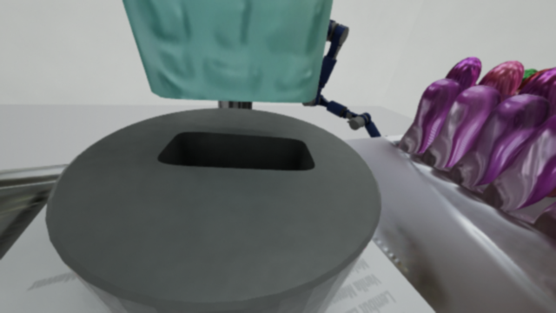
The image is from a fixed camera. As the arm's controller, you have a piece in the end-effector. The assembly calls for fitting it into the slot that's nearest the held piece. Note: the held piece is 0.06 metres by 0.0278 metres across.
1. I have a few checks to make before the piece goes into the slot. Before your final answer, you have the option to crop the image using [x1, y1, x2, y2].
[120, 0, 390, 270]
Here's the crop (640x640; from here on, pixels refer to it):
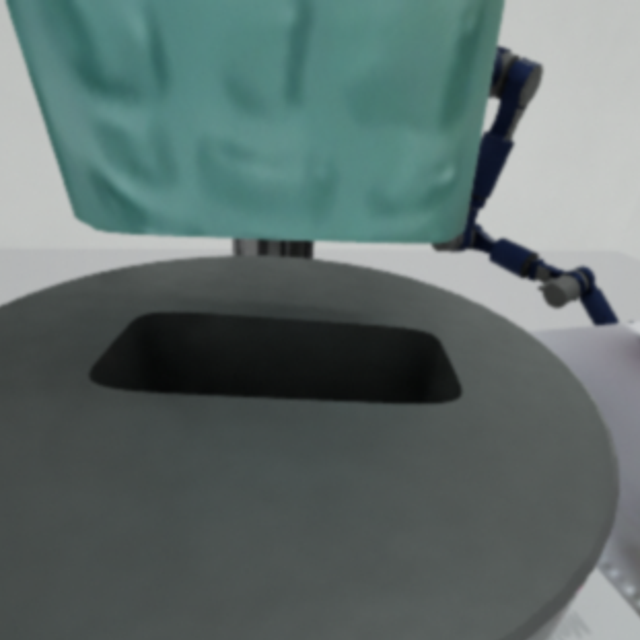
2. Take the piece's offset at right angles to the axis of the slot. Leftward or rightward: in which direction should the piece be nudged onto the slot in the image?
Rightward
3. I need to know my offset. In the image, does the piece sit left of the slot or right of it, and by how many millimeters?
Left of it, 1.6 mm
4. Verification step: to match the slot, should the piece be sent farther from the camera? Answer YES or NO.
NO
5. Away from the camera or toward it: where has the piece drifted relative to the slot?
Away from it
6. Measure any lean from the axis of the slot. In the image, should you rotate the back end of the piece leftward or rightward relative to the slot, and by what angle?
Rightward, 4.0°
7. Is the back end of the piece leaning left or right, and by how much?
Left, 4.0°
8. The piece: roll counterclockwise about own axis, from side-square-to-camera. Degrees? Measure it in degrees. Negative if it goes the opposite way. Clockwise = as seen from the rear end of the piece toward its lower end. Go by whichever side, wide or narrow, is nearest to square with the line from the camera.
-6.2
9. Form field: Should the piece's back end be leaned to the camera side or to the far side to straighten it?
The back end should be leaned 2.2° to the far side.
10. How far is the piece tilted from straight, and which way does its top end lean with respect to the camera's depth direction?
2.2 degrees, top end toward the camera
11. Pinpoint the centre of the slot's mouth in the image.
(291, 353)
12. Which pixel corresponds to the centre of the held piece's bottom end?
(284, 217)
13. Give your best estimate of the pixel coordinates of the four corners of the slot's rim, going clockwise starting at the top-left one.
(142, 308), (435, 329), (471, 407), (72, 389)
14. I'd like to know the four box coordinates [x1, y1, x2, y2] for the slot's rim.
[72, 308, 471, 407]
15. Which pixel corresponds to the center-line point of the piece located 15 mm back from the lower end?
(279, 118)
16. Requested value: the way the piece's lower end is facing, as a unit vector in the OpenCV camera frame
[-0.06, 0.82, 0.56]
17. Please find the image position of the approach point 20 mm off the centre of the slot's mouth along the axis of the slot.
(293, 244)
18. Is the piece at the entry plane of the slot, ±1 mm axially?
no
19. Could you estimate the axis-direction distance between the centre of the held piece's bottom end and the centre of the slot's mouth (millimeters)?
21.7
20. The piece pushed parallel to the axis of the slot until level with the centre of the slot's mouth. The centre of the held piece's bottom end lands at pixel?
(283, 328)
